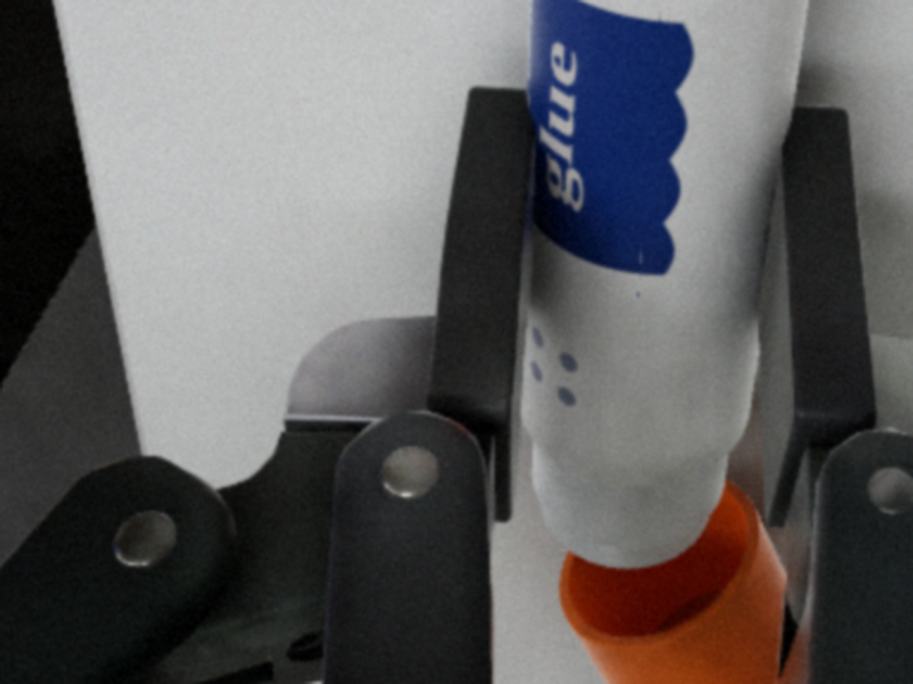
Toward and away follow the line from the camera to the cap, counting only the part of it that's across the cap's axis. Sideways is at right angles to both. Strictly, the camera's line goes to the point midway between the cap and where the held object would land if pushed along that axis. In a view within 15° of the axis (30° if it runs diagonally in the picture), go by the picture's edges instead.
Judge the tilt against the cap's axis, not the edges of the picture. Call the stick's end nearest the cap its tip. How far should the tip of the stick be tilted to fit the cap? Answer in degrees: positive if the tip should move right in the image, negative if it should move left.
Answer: +22°

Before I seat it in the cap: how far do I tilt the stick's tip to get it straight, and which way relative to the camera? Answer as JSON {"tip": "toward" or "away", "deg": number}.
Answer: {"tip": "toward", "deg": 12}
